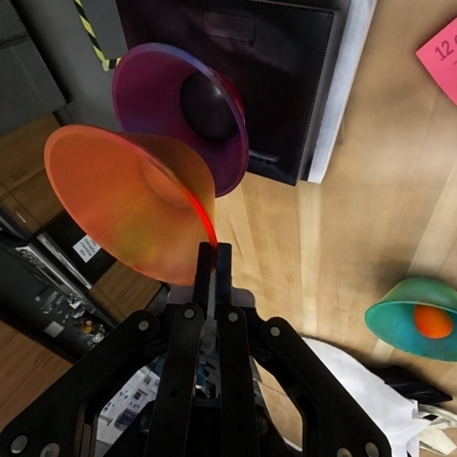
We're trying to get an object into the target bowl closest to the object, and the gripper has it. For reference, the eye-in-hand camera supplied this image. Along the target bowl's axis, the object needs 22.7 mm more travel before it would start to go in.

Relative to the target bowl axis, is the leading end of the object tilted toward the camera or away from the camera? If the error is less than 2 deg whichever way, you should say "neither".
away
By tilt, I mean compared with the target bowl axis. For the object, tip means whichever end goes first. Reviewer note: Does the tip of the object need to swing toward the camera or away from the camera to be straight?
The tip needs to swing 5° toward the camera.
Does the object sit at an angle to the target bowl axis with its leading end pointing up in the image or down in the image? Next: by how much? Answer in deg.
0 deg
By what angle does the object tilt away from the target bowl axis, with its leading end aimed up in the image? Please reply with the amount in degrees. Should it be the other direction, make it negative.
0
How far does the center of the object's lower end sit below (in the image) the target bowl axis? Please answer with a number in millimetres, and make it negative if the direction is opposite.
21.6
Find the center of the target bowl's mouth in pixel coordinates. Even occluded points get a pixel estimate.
(176,136)
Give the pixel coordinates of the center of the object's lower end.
(177,176)
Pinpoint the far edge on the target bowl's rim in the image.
(148,166)
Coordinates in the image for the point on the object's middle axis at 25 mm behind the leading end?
(158,195)
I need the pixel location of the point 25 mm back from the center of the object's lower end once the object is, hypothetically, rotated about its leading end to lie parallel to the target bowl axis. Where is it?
(157,196)
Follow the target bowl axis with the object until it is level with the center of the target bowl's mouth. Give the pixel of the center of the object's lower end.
(193,160)
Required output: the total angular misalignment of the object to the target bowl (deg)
5
